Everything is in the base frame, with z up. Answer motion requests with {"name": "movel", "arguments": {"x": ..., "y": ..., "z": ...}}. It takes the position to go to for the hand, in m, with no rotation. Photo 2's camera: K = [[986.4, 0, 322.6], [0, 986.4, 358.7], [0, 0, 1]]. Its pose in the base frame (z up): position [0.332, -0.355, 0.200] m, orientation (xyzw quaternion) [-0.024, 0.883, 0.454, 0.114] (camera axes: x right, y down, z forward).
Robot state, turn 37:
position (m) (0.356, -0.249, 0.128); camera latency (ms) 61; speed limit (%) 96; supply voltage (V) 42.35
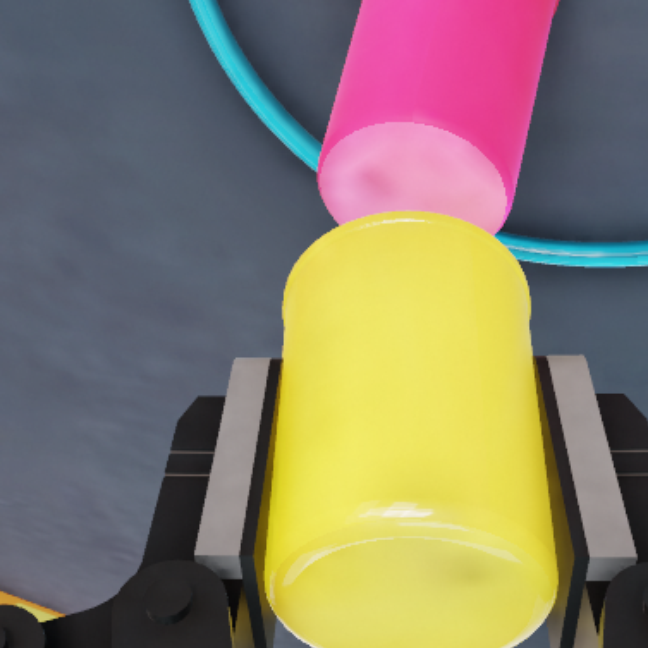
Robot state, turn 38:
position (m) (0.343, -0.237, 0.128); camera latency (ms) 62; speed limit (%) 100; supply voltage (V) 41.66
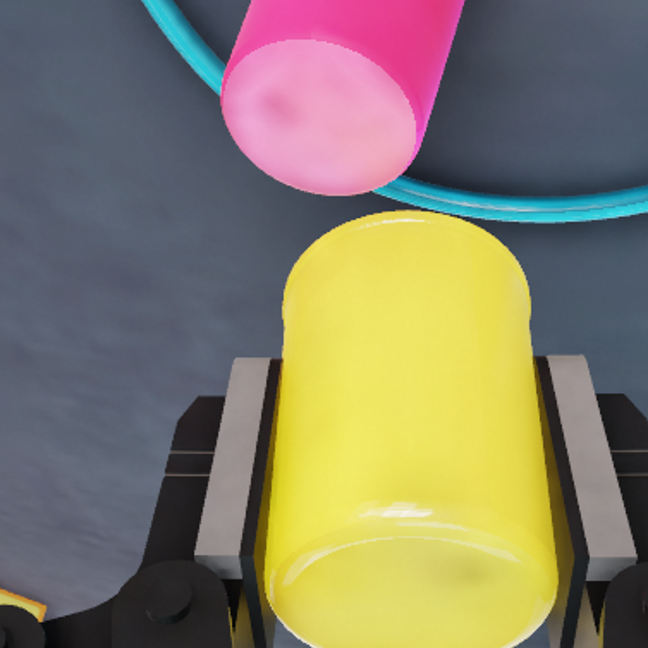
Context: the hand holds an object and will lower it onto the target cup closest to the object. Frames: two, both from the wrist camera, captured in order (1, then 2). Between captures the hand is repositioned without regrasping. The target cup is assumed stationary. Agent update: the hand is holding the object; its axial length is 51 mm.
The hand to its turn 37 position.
{"name": "movel", "arguments": {"x": 0.356, "y": -0.249, "z": 0.128}}
